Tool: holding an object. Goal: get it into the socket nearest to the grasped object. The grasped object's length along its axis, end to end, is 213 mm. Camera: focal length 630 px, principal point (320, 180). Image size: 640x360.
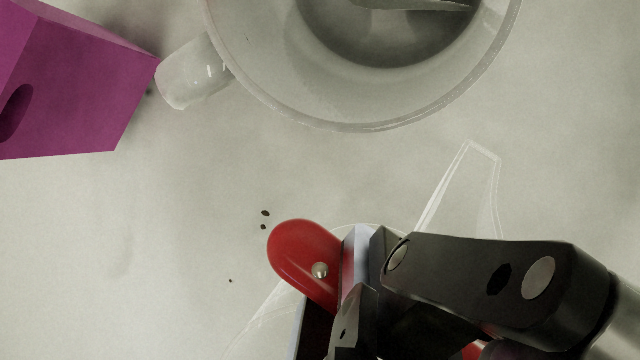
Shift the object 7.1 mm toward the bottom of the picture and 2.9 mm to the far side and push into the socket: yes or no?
No. Tilt the object's tail end 7° toward the top of the picture and 2° to the far side, pivoting on its leading end. Then make that move, and push it straight in.
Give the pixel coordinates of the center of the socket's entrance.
(13, 113)
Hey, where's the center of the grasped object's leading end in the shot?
(272, 230)
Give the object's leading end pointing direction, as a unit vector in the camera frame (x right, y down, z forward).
[-0.81, -0.58, 0.08]
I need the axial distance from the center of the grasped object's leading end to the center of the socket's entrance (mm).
79.9 mm
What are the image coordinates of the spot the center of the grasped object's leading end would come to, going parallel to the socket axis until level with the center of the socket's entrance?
(22, 89)
